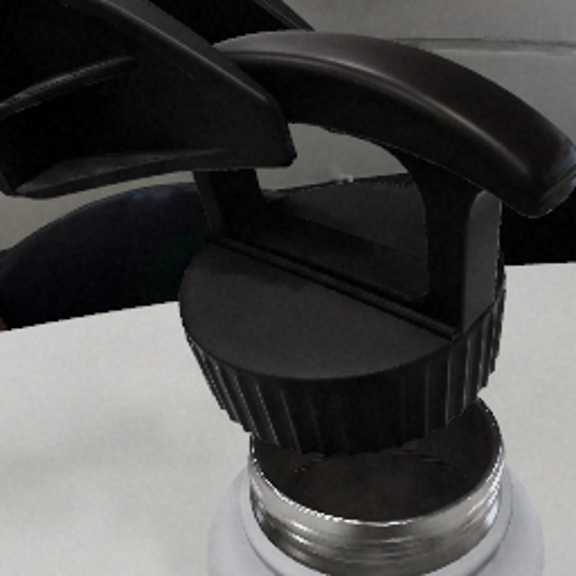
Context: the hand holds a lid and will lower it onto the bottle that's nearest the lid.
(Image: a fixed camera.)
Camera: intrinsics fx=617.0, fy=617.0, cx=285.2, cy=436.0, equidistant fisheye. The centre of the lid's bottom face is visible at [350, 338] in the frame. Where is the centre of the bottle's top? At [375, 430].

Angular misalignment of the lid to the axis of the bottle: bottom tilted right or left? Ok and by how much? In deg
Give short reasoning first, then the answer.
Bottom at [350, 338]
50 mm back along its center line: [315, 138]
If it were straight, that would be at [335, 121]
The difference has a component of 20.3 px left
At about 5.35 px/mm, that's 20.3 / 5.35 = 3.8 mm
Its rear end leans asin(3.8 / 50) = 4° that way, so its bottom points right
So: right, 4°
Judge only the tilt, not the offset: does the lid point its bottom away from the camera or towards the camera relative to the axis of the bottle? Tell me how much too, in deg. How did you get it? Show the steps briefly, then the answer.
If it were straight, the lid would be seen about 59° from end-on
It's seen about 48° from end-on
Its rear end leans 59 - 48 = 11° towards the camera, so its bottom points away from the camera
So: away, 11°
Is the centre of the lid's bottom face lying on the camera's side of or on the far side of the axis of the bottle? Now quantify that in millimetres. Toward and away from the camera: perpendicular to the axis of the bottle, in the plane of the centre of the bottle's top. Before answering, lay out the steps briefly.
Bottom at [350, 338], bottle at [375, 430]
Gap along the axis ≈ 15.0 mm
Pushed straight on, it lands at [353, 391]
Its miss has a component of 39.1 px away from the camera
Scale that way ≈ 2.59 px/mm
Offset = 39.1 / 2.59 = 15.1 mm
So: far side, 15.1 mm
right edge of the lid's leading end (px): [497, 326]
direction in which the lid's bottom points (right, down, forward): [0.19, 0.62, 0.76]
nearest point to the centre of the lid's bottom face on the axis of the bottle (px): [374, 374]
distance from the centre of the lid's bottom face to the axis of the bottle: 15.9 mm
